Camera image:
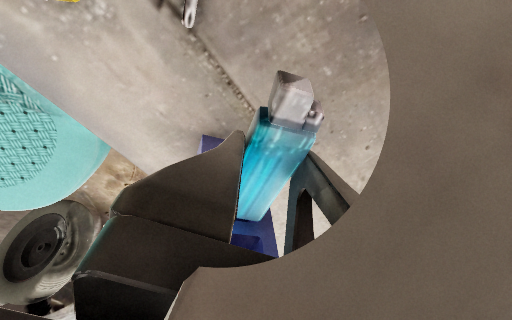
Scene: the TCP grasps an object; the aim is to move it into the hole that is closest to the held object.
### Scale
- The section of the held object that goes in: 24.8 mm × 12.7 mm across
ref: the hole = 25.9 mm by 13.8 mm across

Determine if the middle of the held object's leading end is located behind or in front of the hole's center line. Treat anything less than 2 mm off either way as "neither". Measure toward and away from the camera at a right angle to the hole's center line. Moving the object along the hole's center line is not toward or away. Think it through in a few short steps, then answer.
Leading end at (239, 211), hole at (236, 210)
Gap along the axis ≈ 1.1 mm
Pushed straight in, it lands at (238, 212)
Its miss has a component of 0.7 px toward the viewer
Scale that way ≈ 1.37 px/mm
Offset = 0.7 / 1.37 = 0.5 mm
Answer: neither
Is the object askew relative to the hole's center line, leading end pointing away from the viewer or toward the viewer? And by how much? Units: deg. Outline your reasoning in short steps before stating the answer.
If it were straight, the object would be seen about 44° from end-on
It's seen about 35° from end-on
Its rear end leans 44 - 35 = 9° toward the viewer, so its leading end points away from the viewer
Answer: 9 degrees away
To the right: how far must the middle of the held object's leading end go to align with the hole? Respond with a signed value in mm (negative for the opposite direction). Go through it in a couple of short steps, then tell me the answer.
Leading end at (239, 211), hole at (236, 210)
Gap along the axis ≈ 1.1 mm
Pushed straight in, it lands at (238, 212)
Its miss has a component of 3.0 px to the right
Scale that way ≈ 1.85 px/mm
Offset = 3.0 / 1.85 = 1.6 mm
Answer: -1.6
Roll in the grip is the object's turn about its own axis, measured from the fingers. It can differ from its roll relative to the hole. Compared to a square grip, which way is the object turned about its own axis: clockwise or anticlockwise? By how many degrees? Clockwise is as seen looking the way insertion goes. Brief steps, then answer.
Across its leading end, its midline runs from (218, 208) to (259, 214)
Square in the fingers, that would run from (218, 205) to (259, 217)
So it's rolled about 9° anticlockwise
Answer: 9 degrees anticlockwise
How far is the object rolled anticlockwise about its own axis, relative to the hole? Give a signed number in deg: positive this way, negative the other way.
-2
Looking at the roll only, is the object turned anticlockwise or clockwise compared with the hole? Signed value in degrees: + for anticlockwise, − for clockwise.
-2
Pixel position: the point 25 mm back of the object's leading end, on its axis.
(252, 183)
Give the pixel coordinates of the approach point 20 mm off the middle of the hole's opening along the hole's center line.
(248, 185)
